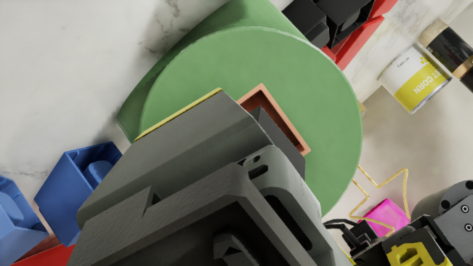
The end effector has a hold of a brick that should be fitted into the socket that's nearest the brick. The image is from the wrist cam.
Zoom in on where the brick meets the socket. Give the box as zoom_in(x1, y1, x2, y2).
zoom_in(110, 36, 340, 266)
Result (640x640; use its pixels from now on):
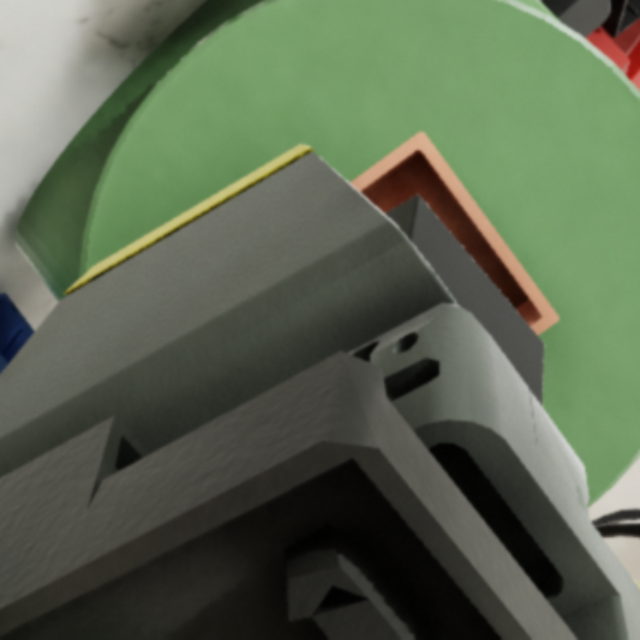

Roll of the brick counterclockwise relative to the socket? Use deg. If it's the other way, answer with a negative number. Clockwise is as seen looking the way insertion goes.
1

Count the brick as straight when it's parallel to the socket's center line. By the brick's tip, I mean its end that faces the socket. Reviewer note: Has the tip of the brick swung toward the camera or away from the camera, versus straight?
The tip has swung 17° toward the camera.

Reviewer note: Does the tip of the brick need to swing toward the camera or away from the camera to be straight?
The tip needs to swing 17° away from the camera.

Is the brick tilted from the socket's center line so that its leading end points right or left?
Right

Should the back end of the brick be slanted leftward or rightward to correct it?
It should be slanted rightward.
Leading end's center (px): (397,318)
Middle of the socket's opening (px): (394,297)
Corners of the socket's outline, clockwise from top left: (243,276), (419,148), (543,316), (371,437)
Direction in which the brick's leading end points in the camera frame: [0.14, -0.56, 0.82]
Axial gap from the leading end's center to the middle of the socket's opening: 11.2 mm
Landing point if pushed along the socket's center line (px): (392,298)
